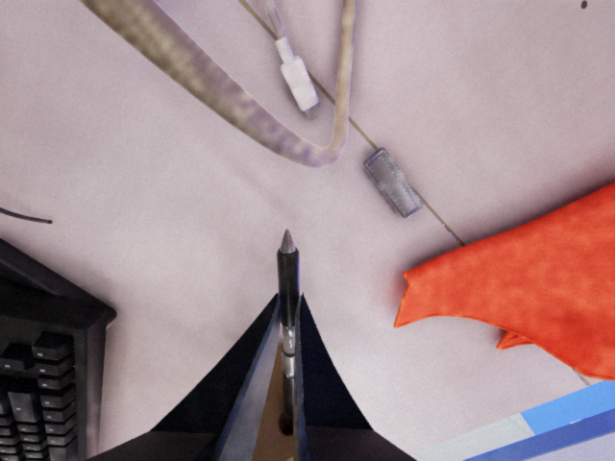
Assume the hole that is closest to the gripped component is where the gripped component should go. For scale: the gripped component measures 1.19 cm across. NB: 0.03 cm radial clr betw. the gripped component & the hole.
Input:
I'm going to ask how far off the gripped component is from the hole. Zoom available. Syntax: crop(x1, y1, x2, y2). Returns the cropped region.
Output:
crop(250, 350, 360, 460)
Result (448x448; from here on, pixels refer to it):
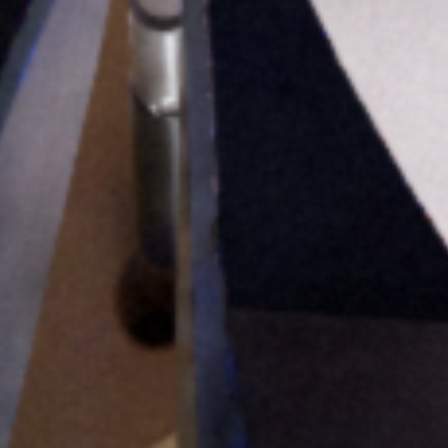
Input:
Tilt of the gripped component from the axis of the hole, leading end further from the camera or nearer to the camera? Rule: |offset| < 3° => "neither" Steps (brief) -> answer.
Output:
Leading end at [174, 230]
50 mm back along its center line: [167, 28]
If it were straight, that would be at [171, 29]
The difference has a component of 1.0 px further from the camera
At about 6.77 px/mm, that's 1.0 / 6.77 = 0.1 mm
Its rear end leans asin(0.1 / 50) = 0° that way
=> neither
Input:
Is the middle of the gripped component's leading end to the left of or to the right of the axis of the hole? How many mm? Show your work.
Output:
Leading end at [174, 230], hole at [158, 294]
Gap along the axis ≈ 0.6 mm
Pushed straight in, it lands at [174, 232]
Its miss has a component of 17.4 px to the right
Scale that way ≈ 6.28 px/mm
Offset = 17.4 / 6.28 = 2.8 mm
=> 2.8 mm right
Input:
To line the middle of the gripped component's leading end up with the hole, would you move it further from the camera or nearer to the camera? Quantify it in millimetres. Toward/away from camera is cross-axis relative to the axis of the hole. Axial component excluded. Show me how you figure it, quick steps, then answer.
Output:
Leading end at [174, 230], hole at [158, 294]
Gap along the axis ≈ 0.6 mm
Pushed straight in, it lands at [174, 232]
Its miss has a component of 60.9 px further from the camera
Scale that way ≈ 7.44 px/mm
Offset = 60.9 / 7.44 = 8.2 mm
=> 8.2 mm nearer
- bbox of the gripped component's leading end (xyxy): [137, 189, 210, 274]
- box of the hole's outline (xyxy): [117, 247, 198, 346]
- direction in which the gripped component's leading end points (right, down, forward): [-0.01, 0.91, 0.42]
